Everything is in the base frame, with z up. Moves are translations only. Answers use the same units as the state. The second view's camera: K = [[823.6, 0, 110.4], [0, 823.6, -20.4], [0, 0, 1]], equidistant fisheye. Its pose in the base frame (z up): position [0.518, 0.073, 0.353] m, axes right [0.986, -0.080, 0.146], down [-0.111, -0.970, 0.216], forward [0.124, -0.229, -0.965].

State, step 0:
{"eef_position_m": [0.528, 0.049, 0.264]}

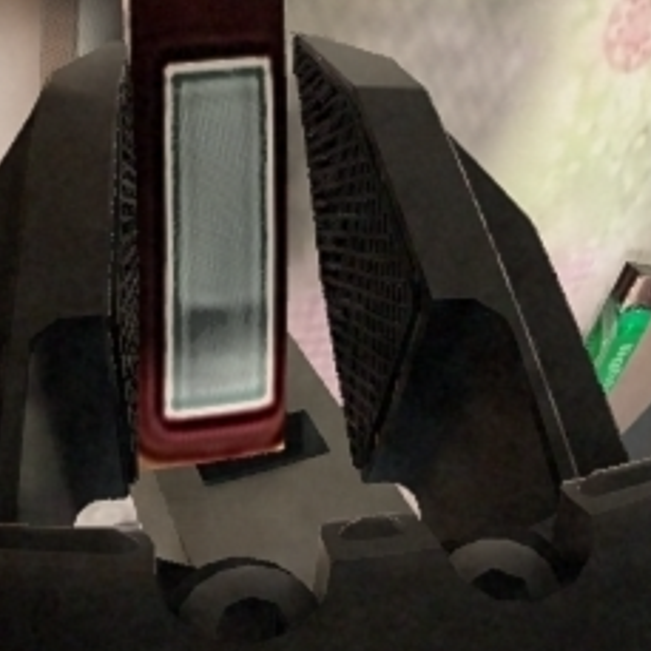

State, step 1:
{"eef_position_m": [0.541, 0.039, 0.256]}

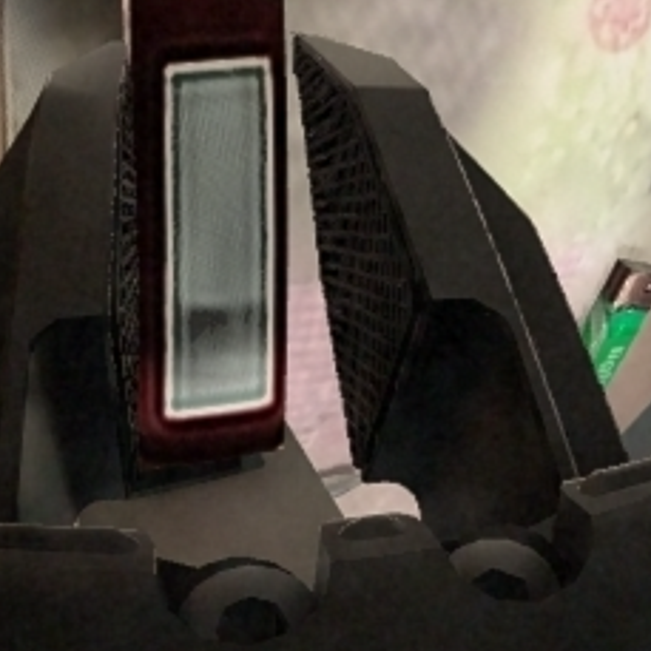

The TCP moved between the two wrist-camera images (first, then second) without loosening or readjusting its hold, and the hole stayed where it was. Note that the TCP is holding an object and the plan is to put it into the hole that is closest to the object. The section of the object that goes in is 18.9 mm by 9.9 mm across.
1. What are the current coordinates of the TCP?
[0.541, 0.039, 0.256]

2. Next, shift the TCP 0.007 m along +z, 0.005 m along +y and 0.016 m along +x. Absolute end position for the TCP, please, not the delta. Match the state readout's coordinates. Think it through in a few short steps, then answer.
Now at [0.541, 0.039, 0.256]
Move by [0.016, 0.005, 0.007]
x: 0.541 + 0.016 = 0.557
y: 0.039 + 0.005 = 0.044
z: 0.256 + 0.007 = 0.263
Answer: [0.557, 0.044, 0.263]
